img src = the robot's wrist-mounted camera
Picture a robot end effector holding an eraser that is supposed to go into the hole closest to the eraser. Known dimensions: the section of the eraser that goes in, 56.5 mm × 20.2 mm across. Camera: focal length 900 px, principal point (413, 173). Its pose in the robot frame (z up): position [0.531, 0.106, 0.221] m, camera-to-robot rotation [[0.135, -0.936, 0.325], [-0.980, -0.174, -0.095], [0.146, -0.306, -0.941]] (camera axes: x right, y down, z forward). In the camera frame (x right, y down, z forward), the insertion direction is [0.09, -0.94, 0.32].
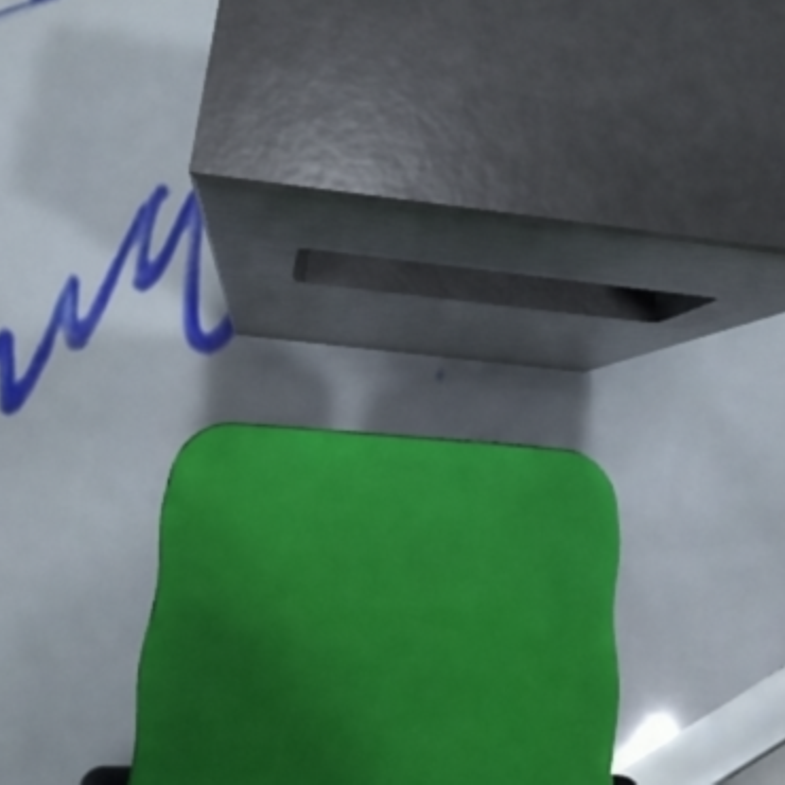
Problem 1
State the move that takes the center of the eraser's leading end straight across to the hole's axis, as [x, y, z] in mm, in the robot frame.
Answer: [0.6, -13.2, -3.1]

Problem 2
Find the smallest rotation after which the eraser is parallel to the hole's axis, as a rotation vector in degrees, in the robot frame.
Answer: [0, 0, -1]

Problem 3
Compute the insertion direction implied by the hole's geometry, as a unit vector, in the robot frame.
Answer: [1.00, 0.05, 0.00]

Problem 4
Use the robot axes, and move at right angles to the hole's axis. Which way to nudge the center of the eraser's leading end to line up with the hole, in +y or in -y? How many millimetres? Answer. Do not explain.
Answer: -y, 13.2 mm

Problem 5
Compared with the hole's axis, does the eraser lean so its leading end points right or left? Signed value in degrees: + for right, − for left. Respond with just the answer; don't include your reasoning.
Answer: -1.2

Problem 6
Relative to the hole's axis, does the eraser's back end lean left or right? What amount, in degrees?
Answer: right, 1.2°

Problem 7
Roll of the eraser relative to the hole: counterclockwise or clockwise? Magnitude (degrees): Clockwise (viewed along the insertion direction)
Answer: counterclockwise, 0.4°

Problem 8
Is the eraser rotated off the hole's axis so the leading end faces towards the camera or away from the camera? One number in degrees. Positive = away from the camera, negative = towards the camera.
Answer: -0.6

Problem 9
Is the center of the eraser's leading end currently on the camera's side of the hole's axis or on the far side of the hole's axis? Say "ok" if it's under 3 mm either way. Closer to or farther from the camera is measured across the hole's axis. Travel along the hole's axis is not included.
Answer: camera's side

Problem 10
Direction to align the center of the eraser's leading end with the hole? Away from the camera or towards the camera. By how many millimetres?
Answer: away, 5.4 mm
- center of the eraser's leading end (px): (395, 432)
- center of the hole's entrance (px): (496, 289)
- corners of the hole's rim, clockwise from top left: (295, 247), (724, 298), (657, 323), (292, 281)
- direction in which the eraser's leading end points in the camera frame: [0.07, -0.95, 0.31]
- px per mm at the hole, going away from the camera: 1.4
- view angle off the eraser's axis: 88.0°
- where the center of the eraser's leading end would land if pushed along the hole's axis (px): (410, 274)
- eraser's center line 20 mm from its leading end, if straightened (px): (380, 597)
